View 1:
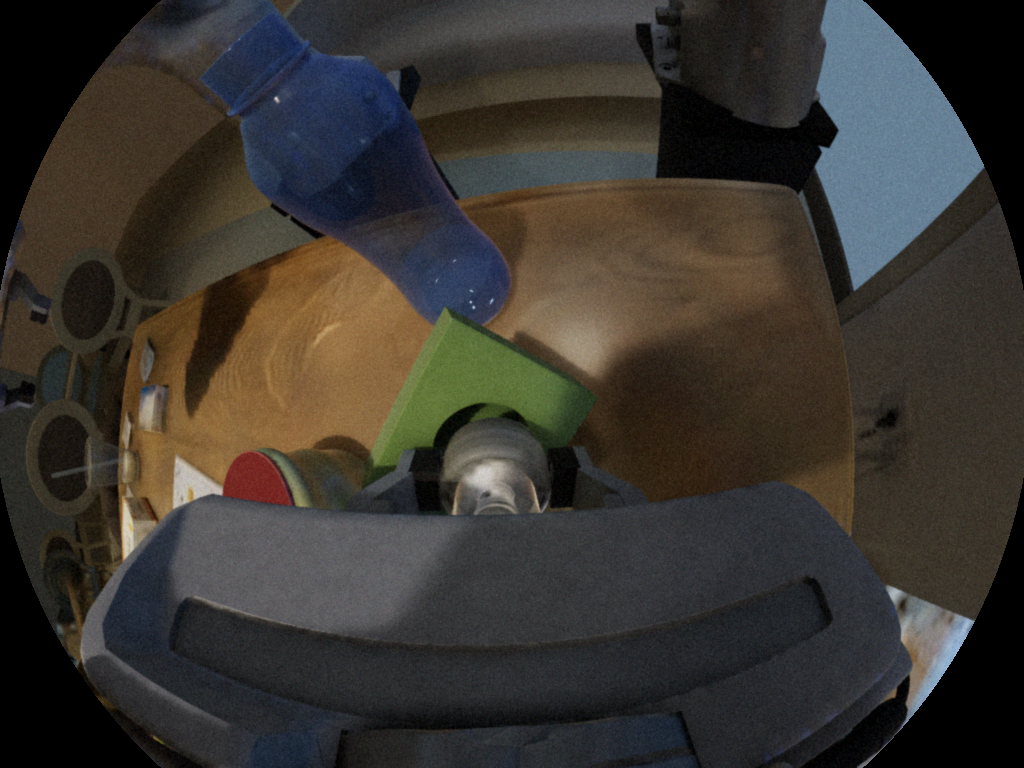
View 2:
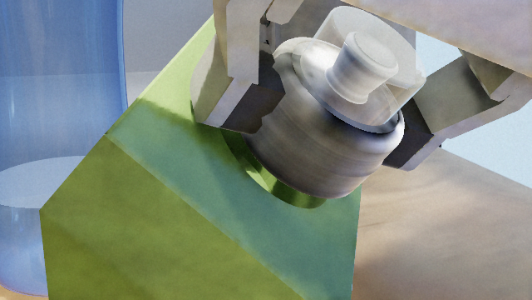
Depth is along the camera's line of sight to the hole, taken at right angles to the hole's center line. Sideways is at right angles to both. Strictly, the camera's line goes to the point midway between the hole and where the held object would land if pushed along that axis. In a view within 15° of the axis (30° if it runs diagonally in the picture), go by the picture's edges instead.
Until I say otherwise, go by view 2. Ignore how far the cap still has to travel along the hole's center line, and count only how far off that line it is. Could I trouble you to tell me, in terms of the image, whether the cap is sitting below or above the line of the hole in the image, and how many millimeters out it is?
Below, 3.8 mm
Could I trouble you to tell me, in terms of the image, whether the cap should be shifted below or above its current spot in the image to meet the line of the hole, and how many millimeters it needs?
Above, 3.8 mm
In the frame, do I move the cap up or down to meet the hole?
up
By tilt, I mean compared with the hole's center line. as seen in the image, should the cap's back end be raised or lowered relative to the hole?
it should be lowered.
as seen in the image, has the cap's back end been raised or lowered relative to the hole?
it's been raised.
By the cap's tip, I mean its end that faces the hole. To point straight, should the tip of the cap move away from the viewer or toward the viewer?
toward
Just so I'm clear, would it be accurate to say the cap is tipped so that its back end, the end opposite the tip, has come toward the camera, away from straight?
Yes
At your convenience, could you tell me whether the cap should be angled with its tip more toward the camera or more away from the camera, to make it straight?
Toward
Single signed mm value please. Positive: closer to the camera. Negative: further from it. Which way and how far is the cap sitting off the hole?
-0.7
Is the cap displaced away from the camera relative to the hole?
Yes
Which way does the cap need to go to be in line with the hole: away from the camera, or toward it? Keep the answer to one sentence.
It needs to go toward the camera.
